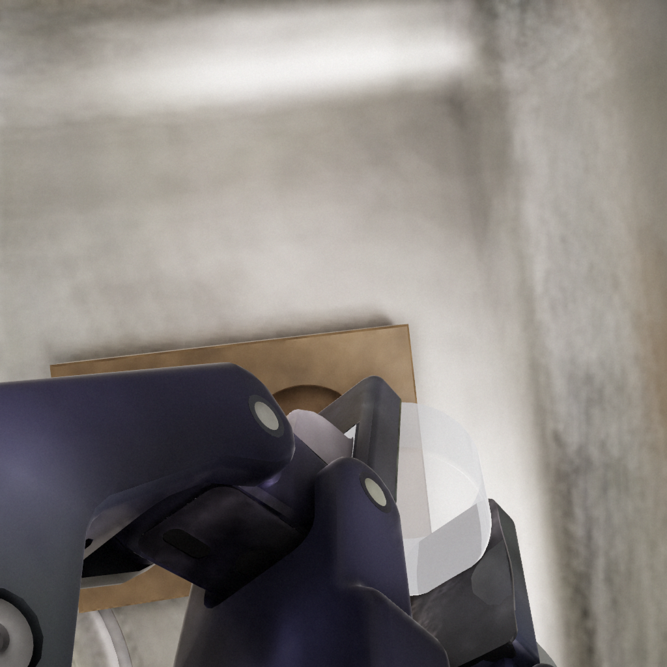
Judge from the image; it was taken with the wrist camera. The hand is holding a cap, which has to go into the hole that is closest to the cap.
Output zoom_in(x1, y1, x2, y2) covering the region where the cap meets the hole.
zoom_in(150, 257, 560, 667)
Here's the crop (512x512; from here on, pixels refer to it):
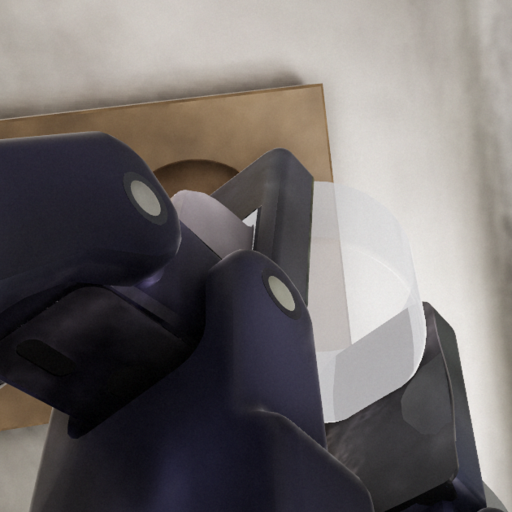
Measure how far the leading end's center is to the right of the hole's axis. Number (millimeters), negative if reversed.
15
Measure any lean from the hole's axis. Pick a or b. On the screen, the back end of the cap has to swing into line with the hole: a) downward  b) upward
b
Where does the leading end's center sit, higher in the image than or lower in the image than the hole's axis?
Higher
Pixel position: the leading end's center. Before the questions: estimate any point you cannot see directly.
(316, 269)
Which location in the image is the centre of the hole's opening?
(195, 242)
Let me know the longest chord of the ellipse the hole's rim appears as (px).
169 px
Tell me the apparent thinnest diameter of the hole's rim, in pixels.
165 px
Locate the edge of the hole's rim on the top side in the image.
(195, 159)
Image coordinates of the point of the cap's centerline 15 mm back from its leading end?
(316, 324)
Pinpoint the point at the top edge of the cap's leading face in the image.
(316, 181)
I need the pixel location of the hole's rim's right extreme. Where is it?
(278, 241)
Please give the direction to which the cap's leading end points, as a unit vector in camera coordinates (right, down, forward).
[0.09, -0.34, 0.94]
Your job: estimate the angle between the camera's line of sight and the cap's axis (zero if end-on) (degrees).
30°
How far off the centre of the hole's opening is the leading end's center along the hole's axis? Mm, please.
Hard to tell from nearly end-on: probably 22 to 41 mm. A side view would settle it.
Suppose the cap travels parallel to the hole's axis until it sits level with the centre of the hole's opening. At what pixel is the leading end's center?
(278, 238)
